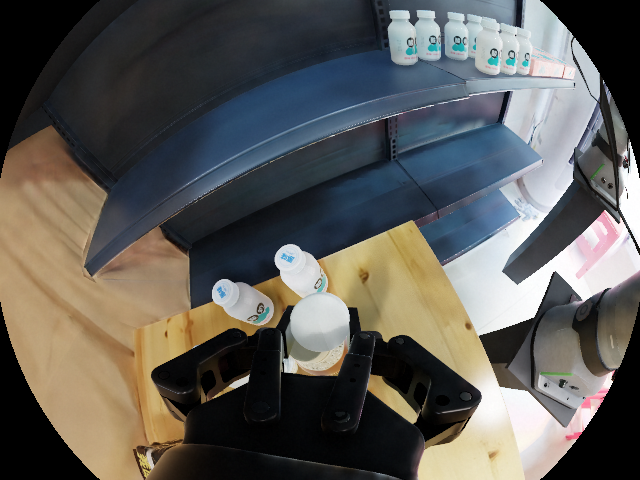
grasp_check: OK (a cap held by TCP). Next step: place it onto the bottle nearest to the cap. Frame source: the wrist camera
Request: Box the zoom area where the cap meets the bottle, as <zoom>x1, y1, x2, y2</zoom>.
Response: <zoom>260, 250, 390, 380</zoom>
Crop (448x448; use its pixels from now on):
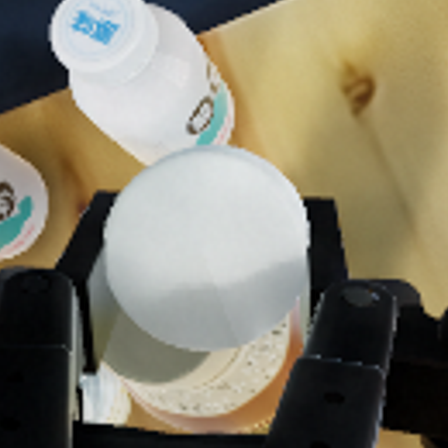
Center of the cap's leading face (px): (212, 239)
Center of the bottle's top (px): (152, 314)
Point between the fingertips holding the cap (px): (215, 235)
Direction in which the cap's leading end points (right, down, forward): [0.11, 0.17, 0.98]
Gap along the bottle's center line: 10.1 mm
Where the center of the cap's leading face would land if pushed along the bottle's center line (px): (223, 247)

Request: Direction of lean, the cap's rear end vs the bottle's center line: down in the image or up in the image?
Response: Down

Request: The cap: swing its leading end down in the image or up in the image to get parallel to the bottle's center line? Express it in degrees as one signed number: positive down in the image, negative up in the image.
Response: 15.5

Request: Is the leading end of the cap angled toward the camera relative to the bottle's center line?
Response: No

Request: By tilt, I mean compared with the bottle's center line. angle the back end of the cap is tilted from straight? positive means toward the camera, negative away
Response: +14.6°

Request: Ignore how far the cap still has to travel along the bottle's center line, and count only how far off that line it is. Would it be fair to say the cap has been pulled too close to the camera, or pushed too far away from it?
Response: pulled

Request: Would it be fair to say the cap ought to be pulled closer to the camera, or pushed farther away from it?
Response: pushed

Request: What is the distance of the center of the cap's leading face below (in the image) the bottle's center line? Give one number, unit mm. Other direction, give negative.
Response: -19.5

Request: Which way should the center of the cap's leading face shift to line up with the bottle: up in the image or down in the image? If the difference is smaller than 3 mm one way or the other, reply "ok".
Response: Down
